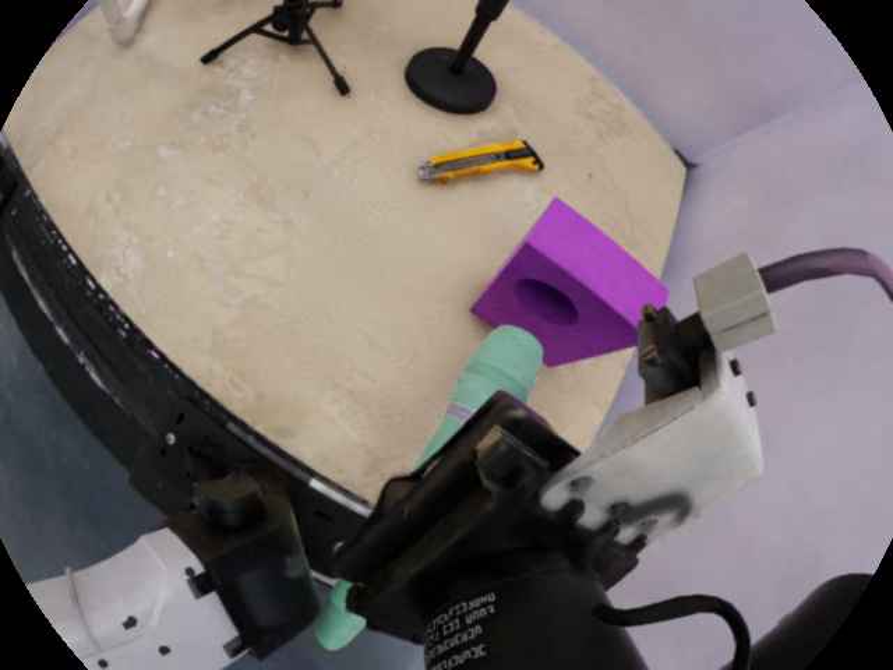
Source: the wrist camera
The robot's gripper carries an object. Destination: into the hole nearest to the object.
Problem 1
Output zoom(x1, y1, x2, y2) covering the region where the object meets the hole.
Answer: zoom(400, 250, 600, 450)
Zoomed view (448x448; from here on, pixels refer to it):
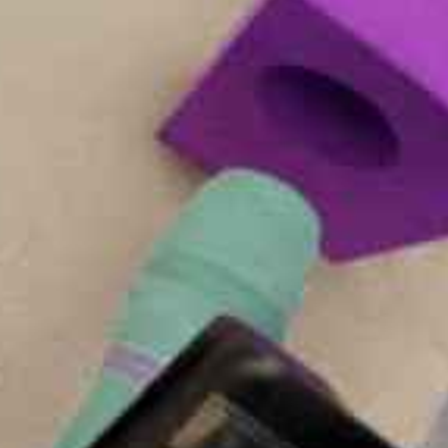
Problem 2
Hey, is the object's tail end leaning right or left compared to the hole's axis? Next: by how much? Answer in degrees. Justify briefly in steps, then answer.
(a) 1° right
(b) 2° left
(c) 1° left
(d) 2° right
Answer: Leading end at (270, 200)
30 mm back along its center line: (223, 284)
If it were straight, that would be at (218, 285)
The difference has a component of 3.8 px right
At about 3.52 px/mm, that's 3.8 / 3.52 = 1.1 mm
Its tail end leans asin(1.1 / 30) = 2° that way, so its leading end points left
Final answer: d
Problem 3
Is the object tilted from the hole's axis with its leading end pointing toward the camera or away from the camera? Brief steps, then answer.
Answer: If it were straight, the object would be seen about 70° from end-on
It's seen about 63° from end-on
Its tail end leans 70 - 63 = 7° toward the camera, so its leading end points away from the camera
Final answer: Away
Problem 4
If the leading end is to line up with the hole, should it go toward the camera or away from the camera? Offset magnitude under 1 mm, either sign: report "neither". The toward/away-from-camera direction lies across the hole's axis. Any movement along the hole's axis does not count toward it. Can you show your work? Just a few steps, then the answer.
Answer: Leading end at (270, 200), hole at (324, 120)
Gap along the axis ≈ 24.6 mm
Pushed straight in, it lands at (308, 136)
Its miss has a component of 22.1 px away from the camera
Scale that way ≈ 1.49 px/mm
Offset = 22.1 / 1.49 = 14.8 mm
Final answer: Toward
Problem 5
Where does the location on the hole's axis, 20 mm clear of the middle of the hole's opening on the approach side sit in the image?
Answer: (292, 175)
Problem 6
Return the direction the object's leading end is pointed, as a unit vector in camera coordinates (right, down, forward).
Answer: [0.52, -0.78, 0.36]
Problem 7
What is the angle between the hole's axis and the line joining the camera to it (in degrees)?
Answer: 63°
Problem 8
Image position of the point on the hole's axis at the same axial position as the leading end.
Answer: (285, 188)
